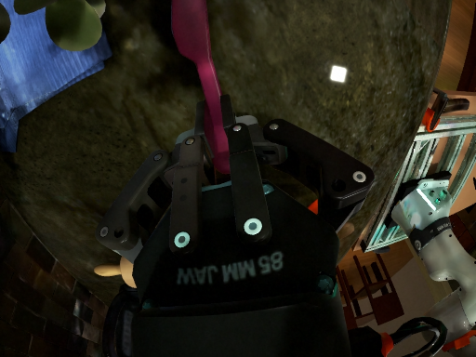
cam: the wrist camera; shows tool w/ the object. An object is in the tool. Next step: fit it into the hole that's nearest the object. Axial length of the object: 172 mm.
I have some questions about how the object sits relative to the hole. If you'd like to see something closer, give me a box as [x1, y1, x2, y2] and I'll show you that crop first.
[160, 70, 290, 200]
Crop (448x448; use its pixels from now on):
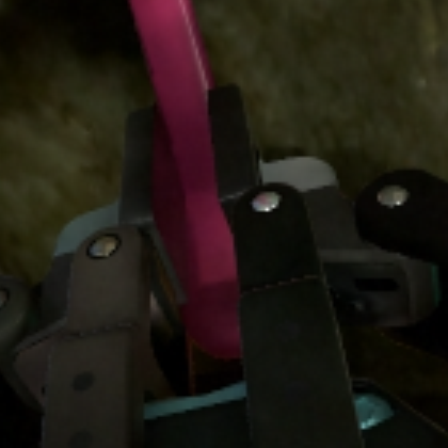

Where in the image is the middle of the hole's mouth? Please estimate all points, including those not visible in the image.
(206, 387)

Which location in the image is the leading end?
(240, 356)

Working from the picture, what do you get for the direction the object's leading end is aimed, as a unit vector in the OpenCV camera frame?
[0.16, 0.74, 0.65]

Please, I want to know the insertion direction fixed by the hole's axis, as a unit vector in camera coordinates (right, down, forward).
[0.15, 0.75, 0.64]

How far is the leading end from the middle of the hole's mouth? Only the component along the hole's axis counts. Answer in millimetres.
3.6 mm

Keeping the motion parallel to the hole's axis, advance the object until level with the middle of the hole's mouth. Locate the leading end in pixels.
(242, 367)

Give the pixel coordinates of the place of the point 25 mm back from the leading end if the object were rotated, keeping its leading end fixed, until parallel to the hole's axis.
(220, 272)

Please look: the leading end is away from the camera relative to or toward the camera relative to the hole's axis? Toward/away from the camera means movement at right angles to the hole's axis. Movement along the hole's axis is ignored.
Away

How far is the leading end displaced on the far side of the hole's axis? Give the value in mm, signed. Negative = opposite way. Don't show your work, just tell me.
+4.0

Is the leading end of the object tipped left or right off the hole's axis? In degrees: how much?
Right, 1°

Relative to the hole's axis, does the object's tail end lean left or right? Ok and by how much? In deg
Left, 1°
